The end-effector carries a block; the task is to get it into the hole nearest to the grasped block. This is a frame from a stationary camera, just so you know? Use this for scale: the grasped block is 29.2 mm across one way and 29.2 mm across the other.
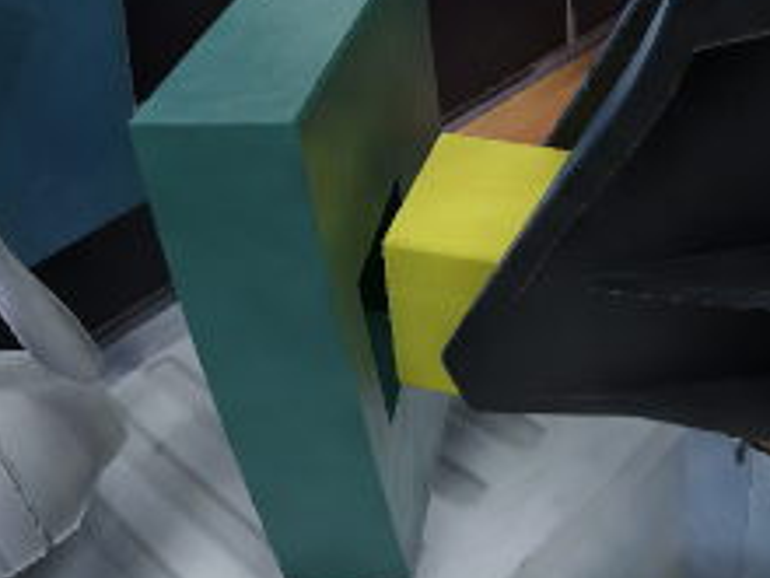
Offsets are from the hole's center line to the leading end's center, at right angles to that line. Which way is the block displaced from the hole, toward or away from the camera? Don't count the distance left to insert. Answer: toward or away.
toward
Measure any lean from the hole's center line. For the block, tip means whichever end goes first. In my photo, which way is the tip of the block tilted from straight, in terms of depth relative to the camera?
Away from the camera
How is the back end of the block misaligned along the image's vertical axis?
Tilted down
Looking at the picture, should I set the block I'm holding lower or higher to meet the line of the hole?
lower
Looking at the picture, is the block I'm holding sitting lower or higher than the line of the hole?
higher
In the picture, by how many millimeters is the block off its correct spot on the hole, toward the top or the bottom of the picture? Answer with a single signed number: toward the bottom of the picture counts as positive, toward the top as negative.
-7.0 mm
